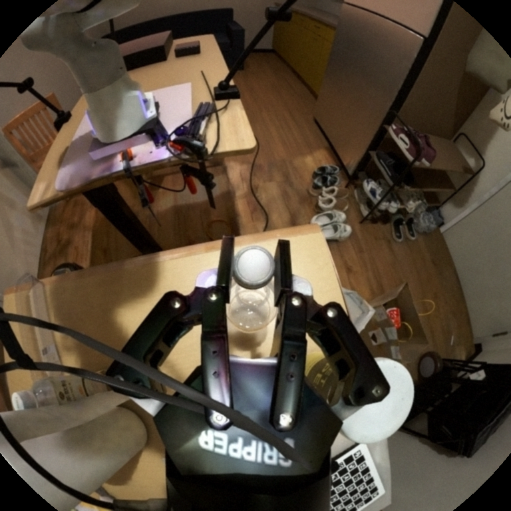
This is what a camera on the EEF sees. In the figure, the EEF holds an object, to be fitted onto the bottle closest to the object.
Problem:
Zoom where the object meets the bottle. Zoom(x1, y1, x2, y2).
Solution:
zoom(190, 230, 290, 330)
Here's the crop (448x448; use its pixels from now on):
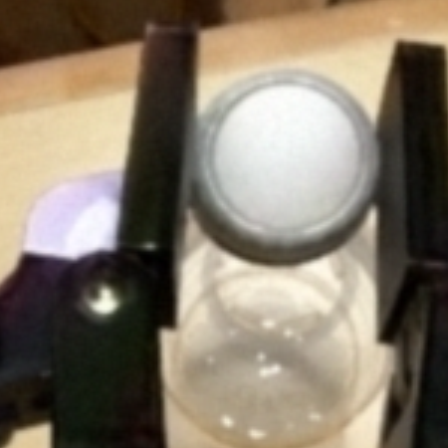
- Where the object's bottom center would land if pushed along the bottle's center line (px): x=273, y=241
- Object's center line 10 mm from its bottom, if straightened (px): x=284, y=148

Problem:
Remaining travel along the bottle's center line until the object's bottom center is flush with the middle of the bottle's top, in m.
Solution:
Can't tell exactly from nearly end-on: roughly 0.0310 to 0.0510 m. A look from the side would settle it.
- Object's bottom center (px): x=281, y=169
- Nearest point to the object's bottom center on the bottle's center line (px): x=292, y=202
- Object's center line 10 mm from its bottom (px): x=285, y=158
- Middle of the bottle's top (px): x=281, y=266

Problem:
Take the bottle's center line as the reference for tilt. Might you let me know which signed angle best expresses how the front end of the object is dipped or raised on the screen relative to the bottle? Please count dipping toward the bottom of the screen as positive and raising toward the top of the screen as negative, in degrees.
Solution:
-8°
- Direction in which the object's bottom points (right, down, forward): [-0.07, 0.21, 0.97]

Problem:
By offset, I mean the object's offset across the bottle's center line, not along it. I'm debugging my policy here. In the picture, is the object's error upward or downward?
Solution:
Upward

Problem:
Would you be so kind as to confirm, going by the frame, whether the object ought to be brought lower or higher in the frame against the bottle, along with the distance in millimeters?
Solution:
Lower, 5.1 mm
